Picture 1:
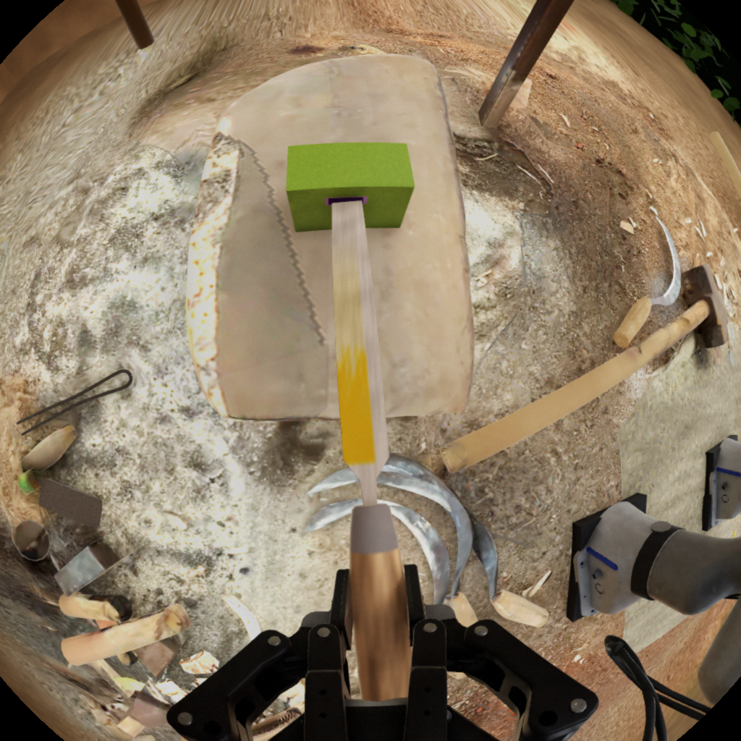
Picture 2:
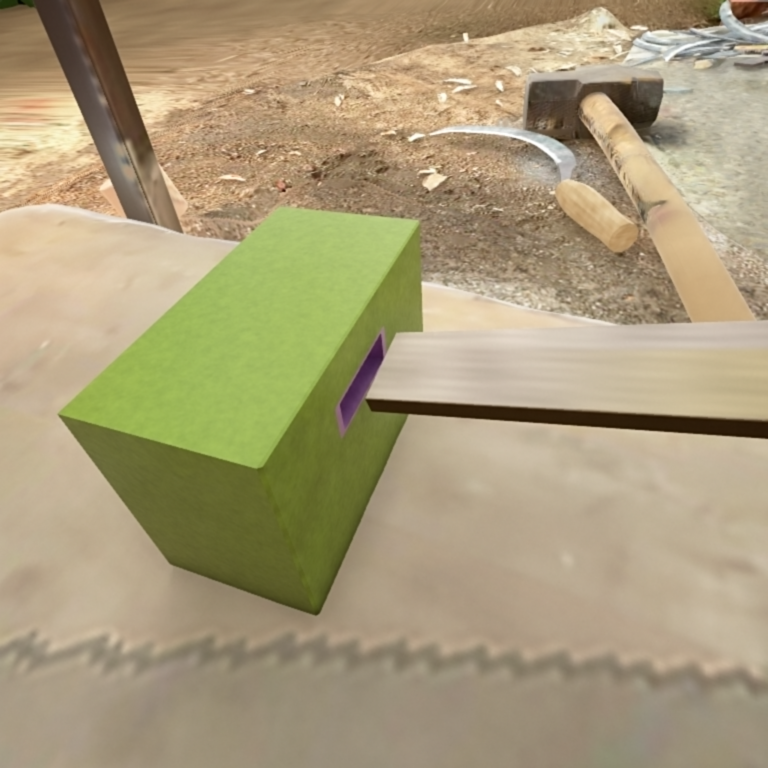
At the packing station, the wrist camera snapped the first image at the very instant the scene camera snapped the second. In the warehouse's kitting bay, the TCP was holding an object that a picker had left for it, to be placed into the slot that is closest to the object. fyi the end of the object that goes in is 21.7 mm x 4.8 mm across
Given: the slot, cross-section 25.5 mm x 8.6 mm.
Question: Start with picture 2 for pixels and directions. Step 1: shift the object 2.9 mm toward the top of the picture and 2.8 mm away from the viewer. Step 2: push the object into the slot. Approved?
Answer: No. That move goes the wrong way. Swing the object's tail end 9° toward the bottom of the picture and 11° away from the viewer, pivoting on its leading end. Twist it 5° clockwise, as seen from its tail end. Shift the object 2.9 mm toward the bottom of the picture and 2.8 mm away from the viewer. Then guide it straight in.
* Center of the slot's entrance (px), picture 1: x=346, y=200
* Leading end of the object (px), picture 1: x=346, y=203
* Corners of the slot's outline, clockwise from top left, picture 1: x=328, y=198, x=364, y=197, x=363, y=203, x=328, y=205
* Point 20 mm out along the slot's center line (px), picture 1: x=347, y=223
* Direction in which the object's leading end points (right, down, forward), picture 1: [-0.08, -0.94, 0.33]
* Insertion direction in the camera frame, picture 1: [-0.08, -0.99, 0.10]
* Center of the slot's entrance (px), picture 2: x=363, y=379
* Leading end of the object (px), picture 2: x=384, y=370
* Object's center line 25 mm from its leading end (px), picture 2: x=491, y=372
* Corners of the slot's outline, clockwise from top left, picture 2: x=381, y=332, x=383, y=358, x=344, y=430, x=339, y=404
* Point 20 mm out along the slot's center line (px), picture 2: x=445, y=395
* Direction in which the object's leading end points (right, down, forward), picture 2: [-0.88, -0.03, 0.47]
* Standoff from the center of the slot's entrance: 5.5 mm
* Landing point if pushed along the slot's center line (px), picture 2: x=362, y=366
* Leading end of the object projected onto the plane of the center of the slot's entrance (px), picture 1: x=346, y=197
